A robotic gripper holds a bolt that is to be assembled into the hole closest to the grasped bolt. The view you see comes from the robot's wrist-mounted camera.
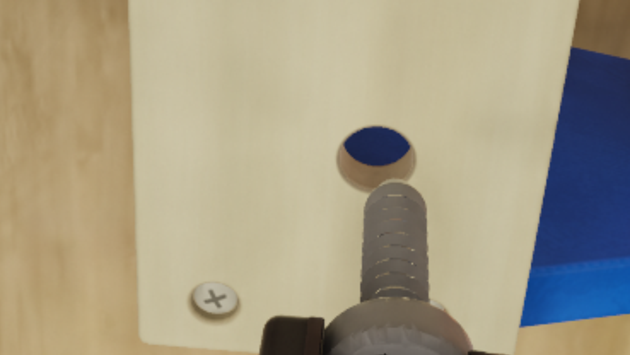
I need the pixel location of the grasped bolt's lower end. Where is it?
(395, 194)
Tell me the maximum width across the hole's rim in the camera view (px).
74 px
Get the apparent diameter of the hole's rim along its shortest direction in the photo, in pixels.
64 px
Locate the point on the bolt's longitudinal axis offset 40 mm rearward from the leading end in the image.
(394, 353)
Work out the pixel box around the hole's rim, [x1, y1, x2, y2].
[339, 128, 413, 192]
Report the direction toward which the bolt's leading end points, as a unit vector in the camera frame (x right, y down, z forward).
[0.09, -0.54, 0.84]
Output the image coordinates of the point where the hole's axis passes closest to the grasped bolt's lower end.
(373, 230)
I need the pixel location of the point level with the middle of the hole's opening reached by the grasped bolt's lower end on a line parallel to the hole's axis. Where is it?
(396, 126)
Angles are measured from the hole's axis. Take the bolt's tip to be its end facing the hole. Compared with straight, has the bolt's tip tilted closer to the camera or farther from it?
Farther from the camera.
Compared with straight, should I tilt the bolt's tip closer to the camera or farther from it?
Closer to the camera.
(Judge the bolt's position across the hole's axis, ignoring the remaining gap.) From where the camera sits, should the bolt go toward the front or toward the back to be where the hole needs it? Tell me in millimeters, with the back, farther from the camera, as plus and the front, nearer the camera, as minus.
+7 mm
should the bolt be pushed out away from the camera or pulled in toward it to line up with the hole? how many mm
pushed out away from the camera, 7 mm
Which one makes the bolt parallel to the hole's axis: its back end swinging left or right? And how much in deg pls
0°
